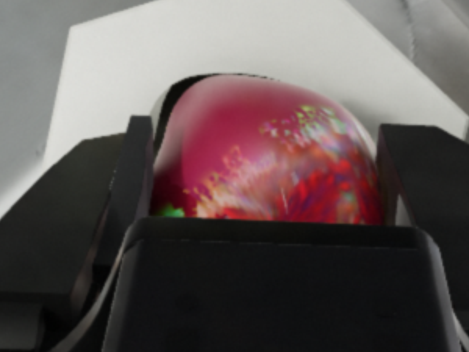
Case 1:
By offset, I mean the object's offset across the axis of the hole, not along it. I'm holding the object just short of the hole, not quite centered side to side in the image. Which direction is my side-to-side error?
Rightward.
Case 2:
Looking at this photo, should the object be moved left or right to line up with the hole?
It should be moved left.
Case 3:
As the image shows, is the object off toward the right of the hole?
Yes
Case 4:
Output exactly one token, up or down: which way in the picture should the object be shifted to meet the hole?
down
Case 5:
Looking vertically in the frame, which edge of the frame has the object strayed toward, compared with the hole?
The top edge
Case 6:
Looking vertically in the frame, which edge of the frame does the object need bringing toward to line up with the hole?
The bottom edge
